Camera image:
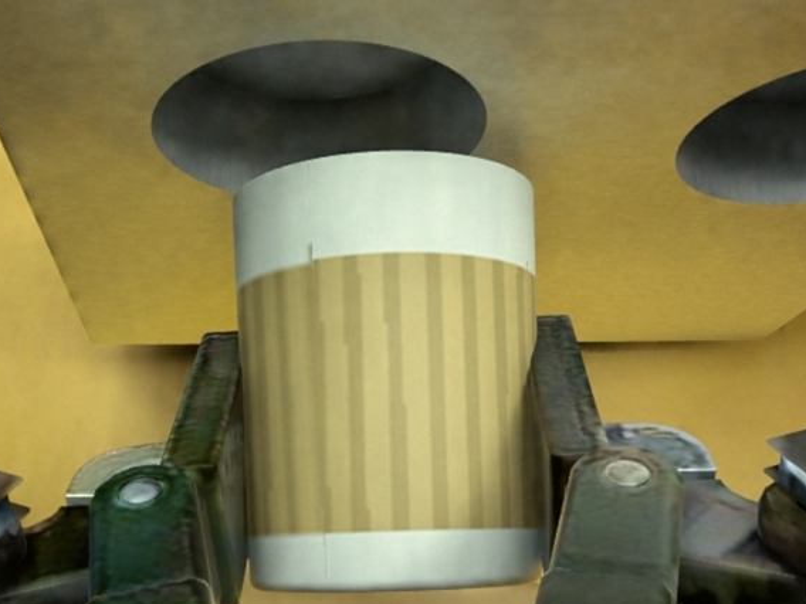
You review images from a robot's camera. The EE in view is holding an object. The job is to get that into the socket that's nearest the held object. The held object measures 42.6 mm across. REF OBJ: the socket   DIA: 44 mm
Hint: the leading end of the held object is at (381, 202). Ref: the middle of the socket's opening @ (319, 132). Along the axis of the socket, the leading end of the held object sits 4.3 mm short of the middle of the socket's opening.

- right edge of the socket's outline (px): (486, 125)
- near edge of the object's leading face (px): (384, 150)
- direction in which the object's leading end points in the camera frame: [-0.03, -0.99, 0.14]
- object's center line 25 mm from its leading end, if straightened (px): (389, 371)
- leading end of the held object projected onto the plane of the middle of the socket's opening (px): (380, 175)

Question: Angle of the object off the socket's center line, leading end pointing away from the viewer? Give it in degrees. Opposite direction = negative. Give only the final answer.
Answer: -6.9

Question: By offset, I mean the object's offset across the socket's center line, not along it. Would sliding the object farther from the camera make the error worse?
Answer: Yes

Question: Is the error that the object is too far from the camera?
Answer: Yes
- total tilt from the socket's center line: 6.9 degrees
